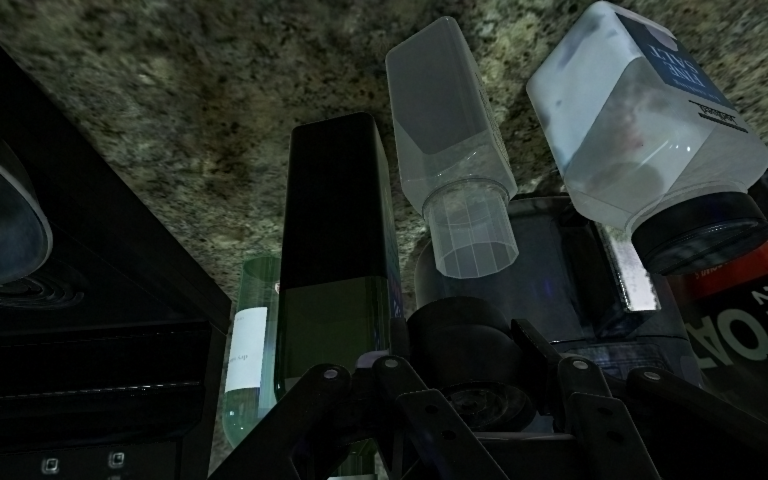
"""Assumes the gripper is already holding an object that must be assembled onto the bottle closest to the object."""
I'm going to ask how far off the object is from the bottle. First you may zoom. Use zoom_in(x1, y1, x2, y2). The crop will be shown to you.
zoom_in(340, 150, 600, 410)
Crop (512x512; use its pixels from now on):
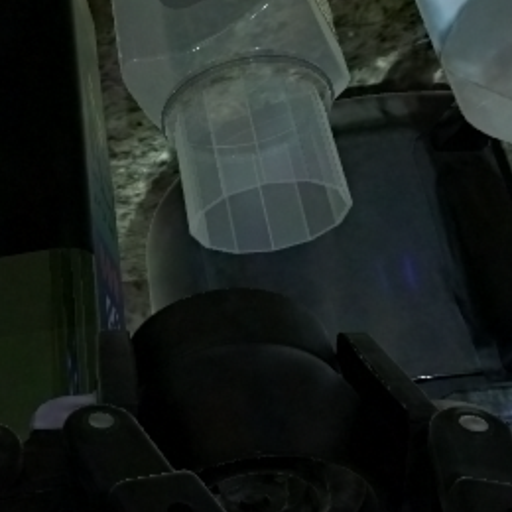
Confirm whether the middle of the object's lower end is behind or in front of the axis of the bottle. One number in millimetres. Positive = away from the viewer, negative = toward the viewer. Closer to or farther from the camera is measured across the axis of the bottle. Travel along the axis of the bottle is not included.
-7.9
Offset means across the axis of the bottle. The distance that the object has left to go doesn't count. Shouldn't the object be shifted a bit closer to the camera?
No
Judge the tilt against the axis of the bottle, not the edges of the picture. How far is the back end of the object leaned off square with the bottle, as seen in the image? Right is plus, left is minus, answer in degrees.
3°
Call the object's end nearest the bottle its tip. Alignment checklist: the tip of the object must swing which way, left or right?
right
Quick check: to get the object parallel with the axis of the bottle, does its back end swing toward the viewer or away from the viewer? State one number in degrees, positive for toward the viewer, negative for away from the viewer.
-23
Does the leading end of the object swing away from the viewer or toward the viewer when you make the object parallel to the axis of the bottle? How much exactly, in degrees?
23° toward
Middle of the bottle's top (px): [270, 219]
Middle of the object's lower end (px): [225, 361]
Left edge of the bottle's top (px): [191, 233]
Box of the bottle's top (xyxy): [191, 178, 350, 253]
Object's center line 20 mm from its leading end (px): [240, 437]
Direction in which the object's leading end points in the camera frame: [-0.01, -0.59, 0.81]
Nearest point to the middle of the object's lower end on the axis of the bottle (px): [301, 359]
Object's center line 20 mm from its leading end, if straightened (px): [240, 452]
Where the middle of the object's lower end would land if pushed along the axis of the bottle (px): [200, 218]
